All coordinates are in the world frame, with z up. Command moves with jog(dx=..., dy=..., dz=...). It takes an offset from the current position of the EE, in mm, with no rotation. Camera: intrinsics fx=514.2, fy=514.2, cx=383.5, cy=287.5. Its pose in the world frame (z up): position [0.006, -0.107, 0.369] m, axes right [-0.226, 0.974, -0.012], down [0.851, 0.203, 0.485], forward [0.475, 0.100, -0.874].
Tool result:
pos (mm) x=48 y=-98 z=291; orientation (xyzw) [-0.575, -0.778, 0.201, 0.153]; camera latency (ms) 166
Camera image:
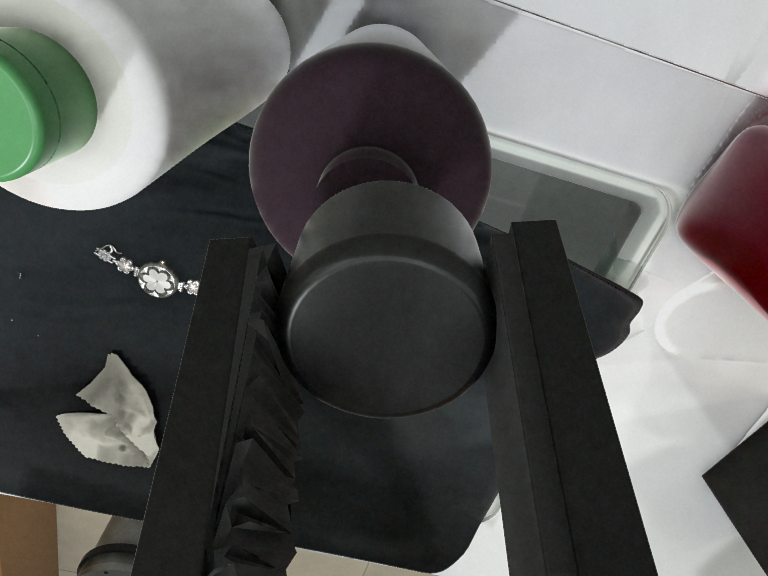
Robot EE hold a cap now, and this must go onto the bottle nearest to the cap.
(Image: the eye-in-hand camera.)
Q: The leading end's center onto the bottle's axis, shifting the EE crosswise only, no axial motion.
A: jog(dx=2, dy=-5, dz=0)
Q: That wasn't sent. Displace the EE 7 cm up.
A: jog(dx=0, dy=0, dz=70)
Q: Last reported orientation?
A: [-0.575, -0.778, 0.201, 0.153]
